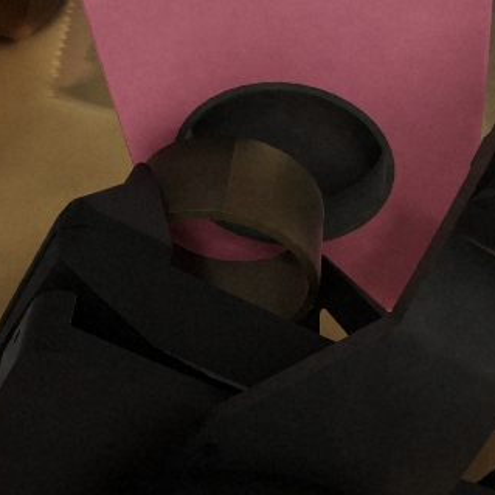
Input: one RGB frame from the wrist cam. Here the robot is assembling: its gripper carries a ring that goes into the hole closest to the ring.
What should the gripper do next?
Move the ring 0.0139 m to the right and 0.0145 m nearer to the camera. Then guide it straight in.
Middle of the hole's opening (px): (282,171)
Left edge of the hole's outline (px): (180,155)
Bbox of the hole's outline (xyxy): [180, 89, 386, 240]
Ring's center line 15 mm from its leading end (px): (221,244)
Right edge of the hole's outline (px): (383,188)
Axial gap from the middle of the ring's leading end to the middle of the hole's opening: 0.0027 m
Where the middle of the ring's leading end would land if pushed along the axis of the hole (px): (229,199)
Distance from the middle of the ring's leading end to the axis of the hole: 0.0201 m
